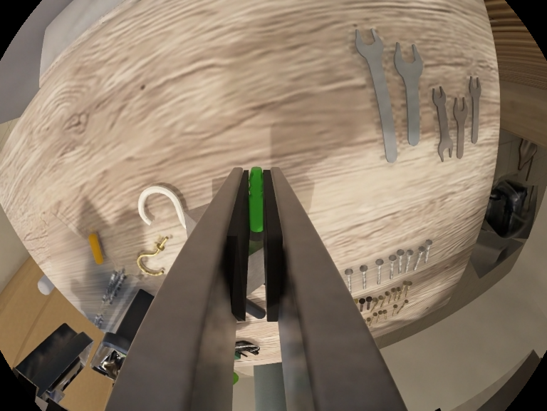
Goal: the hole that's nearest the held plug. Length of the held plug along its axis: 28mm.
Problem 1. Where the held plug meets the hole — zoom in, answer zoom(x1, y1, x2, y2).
zoom(200, 150, 320, 270)
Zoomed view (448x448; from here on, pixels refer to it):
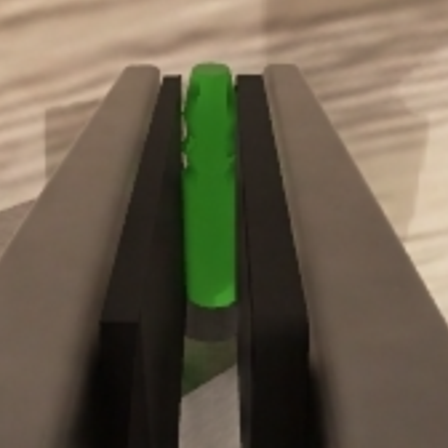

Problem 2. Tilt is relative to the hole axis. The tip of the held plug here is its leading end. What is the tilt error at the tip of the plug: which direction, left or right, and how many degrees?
Right, 4°

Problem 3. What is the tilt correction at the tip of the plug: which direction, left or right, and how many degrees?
Left, 4°
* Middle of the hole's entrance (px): [208, 319]
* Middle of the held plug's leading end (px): [213, 290]
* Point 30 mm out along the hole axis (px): [225, 87]
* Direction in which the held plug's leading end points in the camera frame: [-0.03, 0.87, 0.50]
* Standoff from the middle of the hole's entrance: 4.2 mm
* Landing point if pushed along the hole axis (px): [211, 318]
